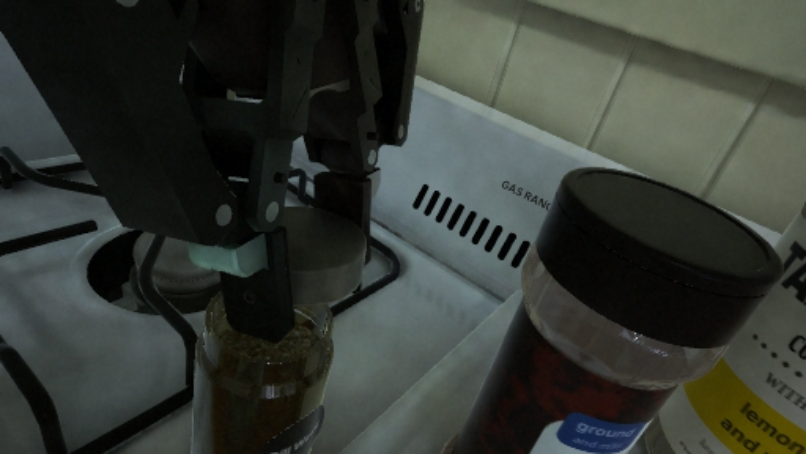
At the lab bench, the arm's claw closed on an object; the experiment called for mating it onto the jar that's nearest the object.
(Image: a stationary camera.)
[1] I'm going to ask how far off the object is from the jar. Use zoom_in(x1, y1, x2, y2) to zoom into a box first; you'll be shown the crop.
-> zoom_in(130, 140, 390, 400)
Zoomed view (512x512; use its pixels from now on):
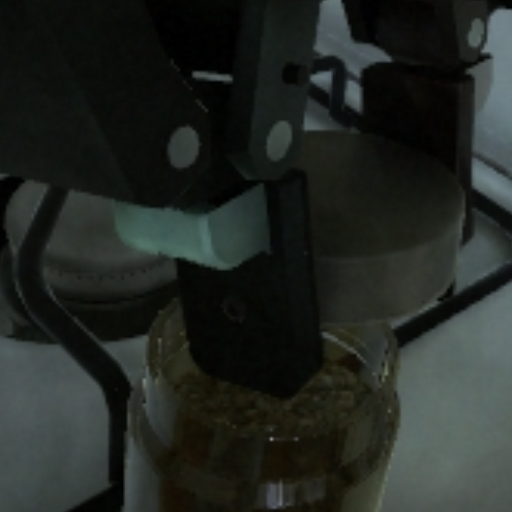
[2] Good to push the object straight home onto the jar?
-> No. Swing the object's rear end 5° to the right and 3° toward the viewer, pivoting on its bottom. Move the object 7 mm to the left and 23 mm toward the viewer. Then slide it straight on.
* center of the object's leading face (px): (333, 251)
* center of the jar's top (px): (278, 344)
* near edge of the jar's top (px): (260, 439)
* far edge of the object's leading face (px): (341, 189)
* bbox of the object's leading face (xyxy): [199, 188, 459, 329]
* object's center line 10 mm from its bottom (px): (336, 203)
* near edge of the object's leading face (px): (322, 329)
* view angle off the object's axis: 57°
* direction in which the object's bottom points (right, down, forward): [-0.15, 0.88, 0.46]
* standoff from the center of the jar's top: 3 mm
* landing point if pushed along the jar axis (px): (331, 264)
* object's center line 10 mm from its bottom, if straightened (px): (341, 205)
